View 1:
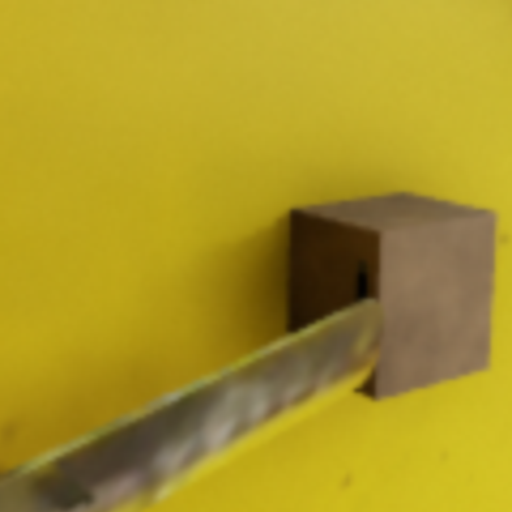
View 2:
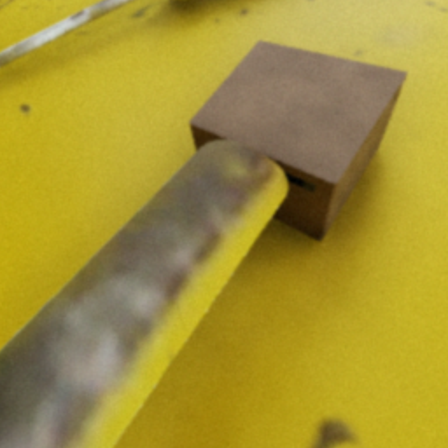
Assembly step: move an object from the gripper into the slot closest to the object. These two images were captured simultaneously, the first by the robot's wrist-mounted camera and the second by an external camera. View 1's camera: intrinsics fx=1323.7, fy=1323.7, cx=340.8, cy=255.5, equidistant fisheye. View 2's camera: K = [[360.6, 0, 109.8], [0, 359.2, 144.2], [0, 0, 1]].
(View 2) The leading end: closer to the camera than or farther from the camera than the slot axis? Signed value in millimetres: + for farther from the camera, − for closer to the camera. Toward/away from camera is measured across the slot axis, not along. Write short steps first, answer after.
View 2: leading end at (255, 153), slot at (259, 165)
View 1: leading end at (379, 334), slot at (361, 320)
Let g be the gap along the axis, d the offset away from view 2's camera, and s the offset to the right in view 2
s ≈ -1.9 mm
In view 2 it looks -1.4 mm out along the axis: 0.88 g + 0.48 d + 0.01 s = -1.4
In view 1 it looks 3.1 mm across the axis (down is positive): -0.66 d + 0.75 s = 3.1
Solving: g = 2.2 mm, d = -6.9 mm
Answer: -6.9
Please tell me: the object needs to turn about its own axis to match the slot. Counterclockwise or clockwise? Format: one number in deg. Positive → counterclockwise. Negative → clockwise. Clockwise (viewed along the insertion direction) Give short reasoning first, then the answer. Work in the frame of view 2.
Across its leading end, its midline runs from (227, 138) to (286, 170)
Matched to the slot, that would run from (226, 142) to (287, 165)
So it's rolled about 11° clockwise
Answer: 11
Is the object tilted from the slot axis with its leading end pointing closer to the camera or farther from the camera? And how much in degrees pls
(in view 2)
Farther, 15°
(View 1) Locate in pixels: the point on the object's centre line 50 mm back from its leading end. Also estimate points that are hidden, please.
(201, 426)
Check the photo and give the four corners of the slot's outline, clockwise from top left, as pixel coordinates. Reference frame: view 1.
(357, 271), (367, 274), (364, 369), (355, 366)
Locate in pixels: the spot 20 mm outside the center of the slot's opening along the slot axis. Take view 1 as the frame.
(275, 340)
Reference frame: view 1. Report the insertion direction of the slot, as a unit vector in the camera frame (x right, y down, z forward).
[0.75, -0.14, 0.65]
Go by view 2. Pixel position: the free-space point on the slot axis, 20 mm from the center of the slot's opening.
(205, 238)
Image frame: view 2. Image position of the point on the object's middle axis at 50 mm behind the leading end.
(65, 376)
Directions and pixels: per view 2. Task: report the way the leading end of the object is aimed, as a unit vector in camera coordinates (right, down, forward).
[0.67, -0.54, 0.50]
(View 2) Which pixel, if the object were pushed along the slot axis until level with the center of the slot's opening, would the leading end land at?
(261, 145)
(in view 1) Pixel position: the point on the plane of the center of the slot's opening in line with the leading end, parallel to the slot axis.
(387, 332)
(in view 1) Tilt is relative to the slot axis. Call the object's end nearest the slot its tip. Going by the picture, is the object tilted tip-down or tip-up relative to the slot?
tip-up
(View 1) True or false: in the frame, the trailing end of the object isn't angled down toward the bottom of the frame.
False
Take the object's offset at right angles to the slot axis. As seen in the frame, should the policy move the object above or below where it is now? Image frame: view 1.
Above
